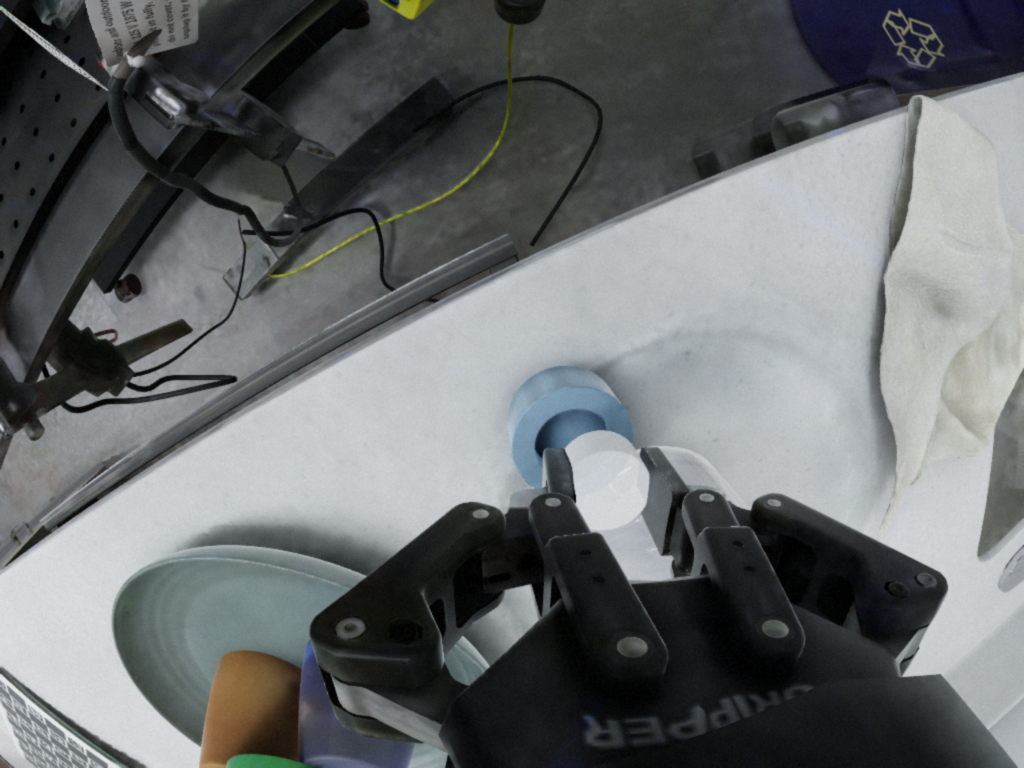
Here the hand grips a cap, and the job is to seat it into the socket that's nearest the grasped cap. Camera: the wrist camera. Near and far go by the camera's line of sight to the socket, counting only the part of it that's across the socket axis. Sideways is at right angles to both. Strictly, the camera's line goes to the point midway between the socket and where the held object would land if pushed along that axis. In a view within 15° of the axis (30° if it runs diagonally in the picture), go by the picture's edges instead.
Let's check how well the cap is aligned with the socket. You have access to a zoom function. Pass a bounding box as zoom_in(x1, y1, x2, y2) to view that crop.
zoom_in(490, 340, 690, 540)
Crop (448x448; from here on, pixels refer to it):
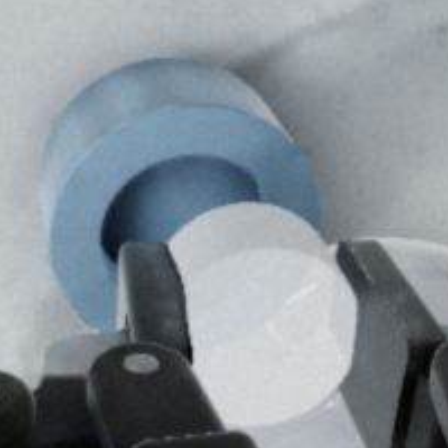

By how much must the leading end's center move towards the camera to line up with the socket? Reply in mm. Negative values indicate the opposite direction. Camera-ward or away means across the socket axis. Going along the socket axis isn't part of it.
2.6

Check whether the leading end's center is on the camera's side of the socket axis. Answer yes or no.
No

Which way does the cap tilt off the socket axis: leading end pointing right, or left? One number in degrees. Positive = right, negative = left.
2

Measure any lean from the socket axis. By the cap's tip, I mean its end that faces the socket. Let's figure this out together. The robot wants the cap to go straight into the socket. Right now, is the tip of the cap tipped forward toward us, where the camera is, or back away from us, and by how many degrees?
Back away from us, 5 degrees.
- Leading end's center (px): (243, 290)
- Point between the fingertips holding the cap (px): (246, 297)
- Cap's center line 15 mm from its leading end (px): (259, 333)
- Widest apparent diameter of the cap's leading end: 187 px
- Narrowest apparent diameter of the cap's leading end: 165 px
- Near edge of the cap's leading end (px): (208, 211)
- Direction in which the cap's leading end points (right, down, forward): [-0.01, -0.26, 0.97]
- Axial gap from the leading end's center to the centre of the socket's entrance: 18.9 mm
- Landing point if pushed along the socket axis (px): (218, 237)
